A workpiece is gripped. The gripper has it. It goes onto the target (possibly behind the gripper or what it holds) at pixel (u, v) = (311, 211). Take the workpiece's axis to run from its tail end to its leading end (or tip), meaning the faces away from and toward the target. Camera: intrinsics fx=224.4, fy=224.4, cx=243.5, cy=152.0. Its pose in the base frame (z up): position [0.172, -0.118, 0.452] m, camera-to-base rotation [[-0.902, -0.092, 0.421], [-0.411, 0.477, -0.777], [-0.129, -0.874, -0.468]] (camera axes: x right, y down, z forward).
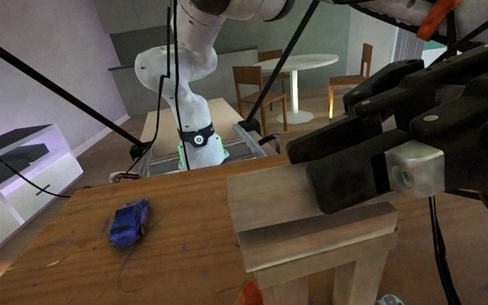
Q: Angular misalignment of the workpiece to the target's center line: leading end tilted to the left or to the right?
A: Right
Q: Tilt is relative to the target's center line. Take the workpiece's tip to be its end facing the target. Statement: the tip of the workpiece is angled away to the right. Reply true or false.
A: true
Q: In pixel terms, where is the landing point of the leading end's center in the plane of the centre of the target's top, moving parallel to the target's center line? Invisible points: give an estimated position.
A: (311, 212)
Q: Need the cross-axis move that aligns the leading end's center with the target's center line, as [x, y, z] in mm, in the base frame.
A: [0.0, -0.5, 0.0]
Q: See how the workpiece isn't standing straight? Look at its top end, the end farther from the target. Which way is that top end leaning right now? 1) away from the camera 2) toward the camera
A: 1
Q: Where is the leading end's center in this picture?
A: (311, 199)
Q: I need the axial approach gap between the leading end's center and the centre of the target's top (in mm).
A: 8.5
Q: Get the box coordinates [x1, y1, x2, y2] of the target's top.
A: [231, 180, 401, 253]
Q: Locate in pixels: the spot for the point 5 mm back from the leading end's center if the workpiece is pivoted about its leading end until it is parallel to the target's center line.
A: (311, 190)
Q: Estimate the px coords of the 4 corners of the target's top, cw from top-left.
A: (231, 212), (364, 180), (401, 210), (241, 253)
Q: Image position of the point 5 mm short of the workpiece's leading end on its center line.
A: (310, 190)
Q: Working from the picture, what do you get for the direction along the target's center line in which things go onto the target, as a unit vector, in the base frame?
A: [0.00, 0.00, -1.00]
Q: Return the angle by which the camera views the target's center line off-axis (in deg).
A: 47
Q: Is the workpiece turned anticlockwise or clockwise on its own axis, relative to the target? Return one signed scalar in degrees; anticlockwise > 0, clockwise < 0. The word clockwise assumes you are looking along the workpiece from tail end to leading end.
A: -5
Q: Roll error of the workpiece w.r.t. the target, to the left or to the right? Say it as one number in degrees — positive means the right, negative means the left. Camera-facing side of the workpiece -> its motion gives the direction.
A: -5
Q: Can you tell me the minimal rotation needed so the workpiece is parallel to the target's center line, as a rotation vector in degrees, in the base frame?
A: [-4, -5, 0]
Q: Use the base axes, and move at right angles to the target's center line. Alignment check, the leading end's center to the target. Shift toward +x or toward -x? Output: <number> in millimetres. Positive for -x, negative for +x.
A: 0.0
